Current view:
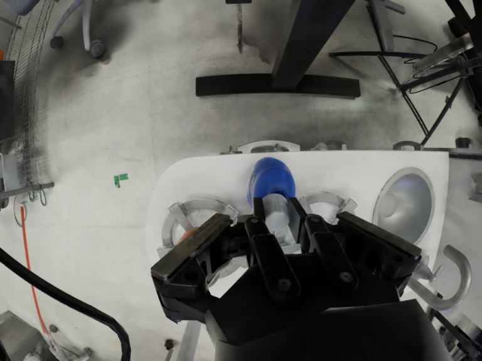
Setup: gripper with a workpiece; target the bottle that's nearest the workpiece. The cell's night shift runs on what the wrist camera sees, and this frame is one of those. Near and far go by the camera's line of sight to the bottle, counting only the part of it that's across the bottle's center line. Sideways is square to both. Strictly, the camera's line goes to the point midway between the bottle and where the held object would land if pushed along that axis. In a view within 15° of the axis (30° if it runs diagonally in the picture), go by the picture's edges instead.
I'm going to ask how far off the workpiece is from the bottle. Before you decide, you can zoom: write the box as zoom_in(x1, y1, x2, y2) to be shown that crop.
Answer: zoom_in(220, 160, 320, 260)
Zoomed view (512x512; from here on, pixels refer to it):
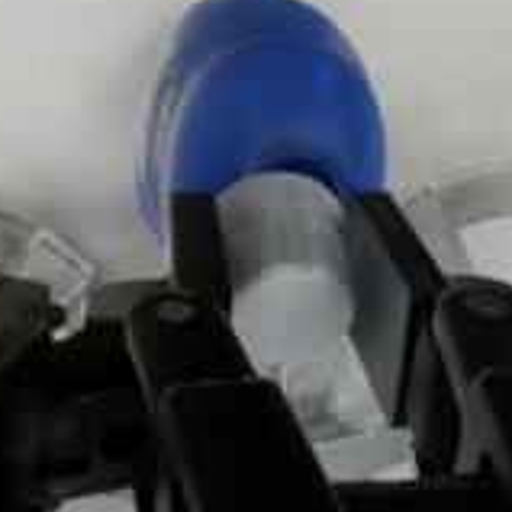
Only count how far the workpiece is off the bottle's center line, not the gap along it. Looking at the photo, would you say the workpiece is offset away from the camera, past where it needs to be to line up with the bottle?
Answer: Yes
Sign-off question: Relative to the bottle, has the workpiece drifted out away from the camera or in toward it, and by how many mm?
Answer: Out away from the camera, 1.2 mm
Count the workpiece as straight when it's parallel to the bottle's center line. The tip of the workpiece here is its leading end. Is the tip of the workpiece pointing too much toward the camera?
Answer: Yes
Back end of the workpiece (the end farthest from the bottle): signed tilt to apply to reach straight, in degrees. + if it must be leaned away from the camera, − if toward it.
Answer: -15°
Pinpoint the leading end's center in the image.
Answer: x=272, y=236
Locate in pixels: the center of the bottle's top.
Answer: x=299, y=205
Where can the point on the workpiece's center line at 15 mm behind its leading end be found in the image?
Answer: x=284, y=286
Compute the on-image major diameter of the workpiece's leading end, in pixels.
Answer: 149
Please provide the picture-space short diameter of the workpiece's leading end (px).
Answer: 124
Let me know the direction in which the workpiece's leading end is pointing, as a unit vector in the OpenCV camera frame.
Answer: [0.01, -0.41, 0.91]
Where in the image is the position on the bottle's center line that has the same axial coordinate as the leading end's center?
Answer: x=302, y=209
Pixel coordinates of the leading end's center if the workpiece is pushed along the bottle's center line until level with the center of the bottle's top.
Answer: x=269, y=230
